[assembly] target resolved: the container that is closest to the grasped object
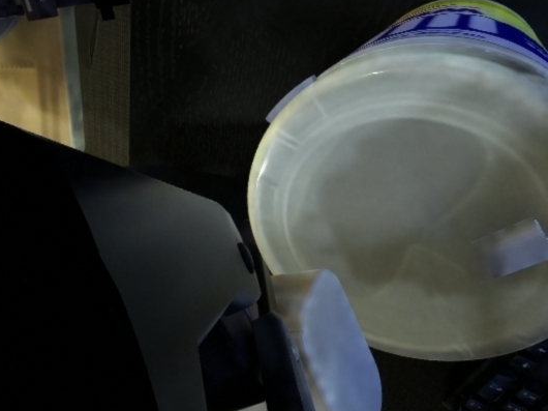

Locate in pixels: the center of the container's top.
(397, 231)
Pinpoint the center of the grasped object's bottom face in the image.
(288, 325)
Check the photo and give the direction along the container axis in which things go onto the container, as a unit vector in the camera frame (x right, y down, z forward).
[0.48, -0.44, 0.76]
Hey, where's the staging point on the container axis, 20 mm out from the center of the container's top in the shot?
(385, 267)
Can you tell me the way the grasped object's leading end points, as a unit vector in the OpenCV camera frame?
[0.47, -0.44, 0.77]
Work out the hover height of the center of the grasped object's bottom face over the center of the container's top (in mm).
36 mm
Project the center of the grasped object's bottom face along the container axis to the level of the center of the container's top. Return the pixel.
(324, 257)
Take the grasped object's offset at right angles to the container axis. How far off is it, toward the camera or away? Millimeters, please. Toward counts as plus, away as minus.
-21 mm
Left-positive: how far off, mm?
17 mm
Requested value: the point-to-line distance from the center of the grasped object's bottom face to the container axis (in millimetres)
27 mm
